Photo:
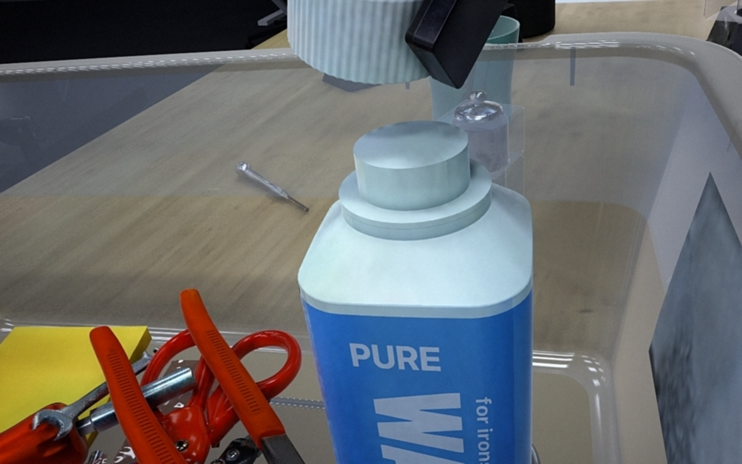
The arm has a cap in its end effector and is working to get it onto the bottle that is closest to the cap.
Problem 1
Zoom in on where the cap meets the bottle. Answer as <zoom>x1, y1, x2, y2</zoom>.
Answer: <zoom>320, 0, 620, 300</zoom>
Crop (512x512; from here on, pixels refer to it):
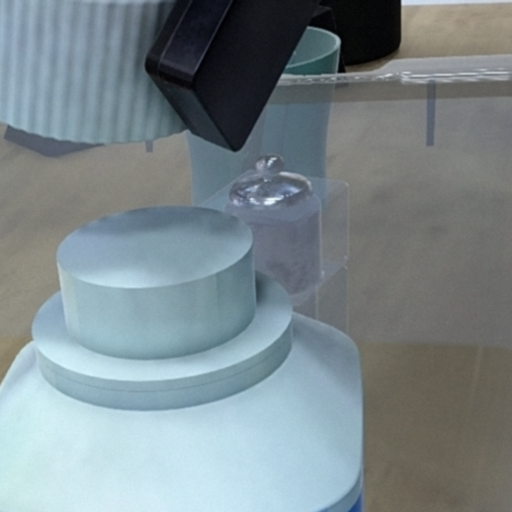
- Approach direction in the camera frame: [0.12, 0.85, 0.51]

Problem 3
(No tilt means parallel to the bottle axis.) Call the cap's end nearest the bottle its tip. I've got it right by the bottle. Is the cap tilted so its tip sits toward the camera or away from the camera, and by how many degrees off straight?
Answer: Tip away from the camera, 14°

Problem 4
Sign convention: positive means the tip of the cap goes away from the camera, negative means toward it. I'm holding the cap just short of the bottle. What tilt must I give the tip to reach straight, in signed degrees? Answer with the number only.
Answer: -14

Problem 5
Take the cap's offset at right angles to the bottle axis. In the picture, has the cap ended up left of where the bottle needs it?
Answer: Yes

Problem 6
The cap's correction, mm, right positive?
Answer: 6.5 mm
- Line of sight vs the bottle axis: 66°

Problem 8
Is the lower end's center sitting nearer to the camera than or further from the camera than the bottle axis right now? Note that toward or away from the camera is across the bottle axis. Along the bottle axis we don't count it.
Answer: Further
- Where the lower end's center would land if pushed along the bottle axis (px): [106, 216]
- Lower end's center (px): [88, 66]
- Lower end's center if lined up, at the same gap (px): [138, 85]

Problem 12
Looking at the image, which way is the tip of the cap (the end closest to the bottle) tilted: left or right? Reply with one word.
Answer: left
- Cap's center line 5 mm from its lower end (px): [91, 33]
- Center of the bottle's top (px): [153, 243]
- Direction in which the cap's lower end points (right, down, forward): [-0.08, 0.71, 0.70]
